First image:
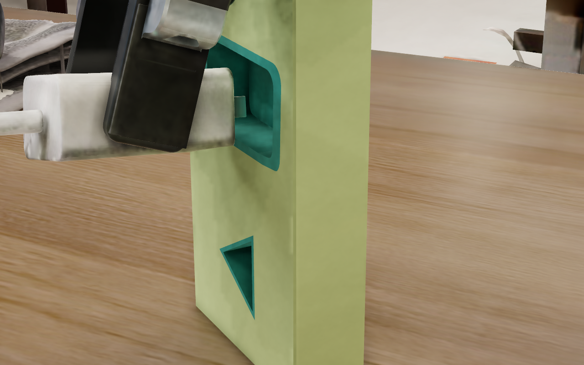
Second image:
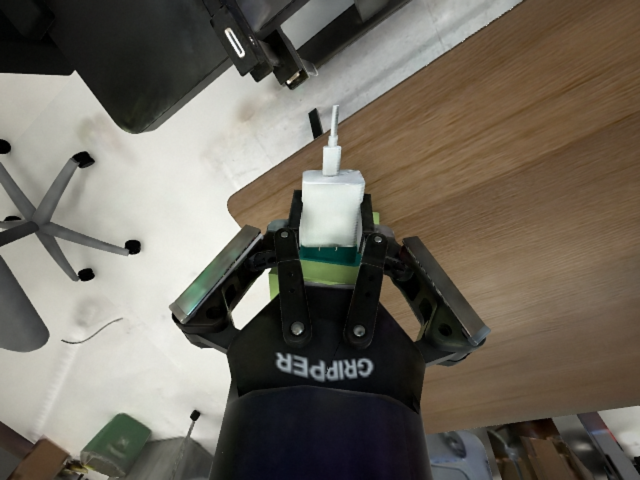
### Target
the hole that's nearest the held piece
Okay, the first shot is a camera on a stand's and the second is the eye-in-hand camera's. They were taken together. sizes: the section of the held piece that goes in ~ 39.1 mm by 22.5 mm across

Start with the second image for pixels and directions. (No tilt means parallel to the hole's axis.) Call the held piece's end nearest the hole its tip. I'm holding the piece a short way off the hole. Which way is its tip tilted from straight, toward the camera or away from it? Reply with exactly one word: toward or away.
away

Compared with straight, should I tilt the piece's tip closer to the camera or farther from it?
Closer to the camera.

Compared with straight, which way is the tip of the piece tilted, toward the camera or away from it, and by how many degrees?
Away from the camera, 5°

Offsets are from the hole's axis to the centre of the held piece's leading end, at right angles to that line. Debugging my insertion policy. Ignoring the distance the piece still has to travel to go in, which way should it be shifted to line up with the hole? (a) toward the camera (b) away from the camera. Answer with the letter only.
a

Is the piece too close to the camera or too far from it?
Too far

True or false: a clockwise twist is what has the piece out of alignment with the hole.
False

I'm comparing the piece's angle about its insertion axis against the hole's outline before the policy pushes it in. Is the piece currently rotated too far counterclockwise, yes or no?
Yes.

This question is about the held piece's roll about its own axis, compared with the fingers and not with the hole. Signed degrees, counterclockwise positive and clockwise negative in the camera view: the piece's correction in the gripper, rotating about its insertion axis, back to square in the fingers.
-8°

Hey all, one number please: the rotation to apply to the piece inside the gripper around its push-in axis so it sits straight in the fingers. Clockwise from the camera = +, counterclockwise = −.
8°

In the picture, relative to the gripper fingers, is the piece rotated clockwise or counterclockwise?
It's rotated counterclockwise.
